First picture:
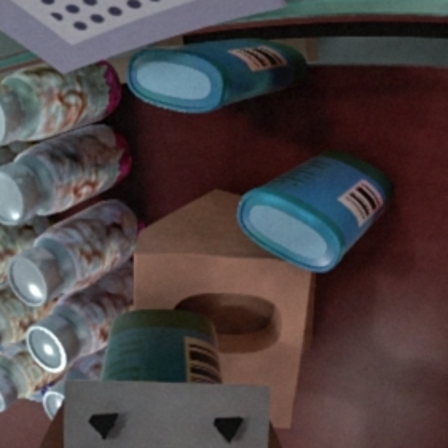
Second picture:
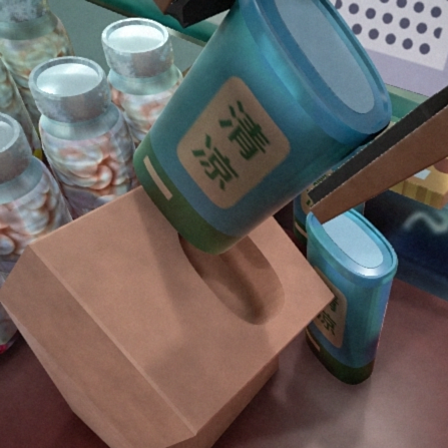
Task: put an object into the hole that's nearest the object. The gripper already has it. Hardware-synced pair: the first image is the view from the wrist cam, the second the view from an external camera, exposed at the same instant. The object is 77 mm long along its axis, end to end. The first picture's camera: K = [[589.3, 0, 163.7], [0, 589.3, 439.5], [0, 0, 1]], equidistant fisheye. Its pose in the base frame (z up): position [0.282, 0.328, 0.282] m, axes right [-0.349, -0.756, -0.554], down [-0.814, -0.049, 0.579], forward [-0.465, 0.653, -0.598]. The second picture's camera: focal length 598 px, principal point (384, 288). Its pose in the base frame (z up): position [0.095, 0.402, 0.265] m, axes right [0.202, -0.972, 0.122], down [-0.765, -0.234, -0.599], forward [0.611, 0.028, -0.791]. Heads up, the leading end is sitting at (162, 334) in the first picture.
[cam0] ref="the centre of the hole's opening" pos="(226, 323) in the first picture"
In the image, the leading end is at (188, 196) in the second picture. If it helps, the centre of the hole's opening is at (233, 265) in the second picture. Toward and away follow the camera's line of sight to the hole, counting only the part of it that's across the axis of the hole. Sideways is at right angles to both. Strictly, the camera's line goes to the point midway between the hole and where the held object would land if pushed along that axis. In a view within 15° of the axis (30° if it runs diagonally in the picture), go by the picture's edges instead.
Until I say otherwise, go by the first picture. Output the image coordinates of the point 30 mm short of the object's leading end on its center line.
(161, 376)

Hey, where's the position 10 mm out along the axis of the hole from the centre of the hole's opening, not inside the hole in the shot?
(229, 333)

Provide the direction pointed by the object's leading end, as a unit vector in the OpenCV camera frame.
[0.00, -0.60, 0.80]

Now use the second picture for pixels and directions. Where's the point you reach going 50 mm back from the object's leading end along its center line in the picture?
(265, 114)

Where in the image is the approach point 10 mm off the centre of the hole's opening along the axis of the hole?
(249, 253)

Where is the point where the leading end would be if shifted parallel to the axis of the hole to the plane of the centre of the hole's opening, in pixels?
(178, 207)

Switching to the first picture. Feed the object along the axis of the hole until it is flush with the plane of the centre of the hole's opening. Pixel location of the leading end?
(162, 327)

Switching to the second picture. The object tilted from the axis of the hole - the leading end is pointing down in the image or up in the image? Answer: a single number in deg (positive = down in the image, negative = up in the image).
-0.3

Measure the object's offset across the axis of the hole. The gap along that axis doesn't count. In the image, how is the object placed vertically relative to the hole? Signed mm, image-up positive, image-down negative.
+24.4 mm

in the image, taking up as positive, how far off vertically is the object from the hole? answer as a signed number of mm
+24.4 mm

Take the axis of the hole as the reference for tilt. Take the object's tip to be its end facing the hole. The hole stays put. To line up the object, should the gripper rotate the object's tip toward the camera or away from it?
Rotate the tip 5.1° toward the camera.

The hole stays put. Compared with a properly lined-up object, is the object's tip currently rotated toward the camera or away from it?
The tip is rotated 5.1° away from the camera.
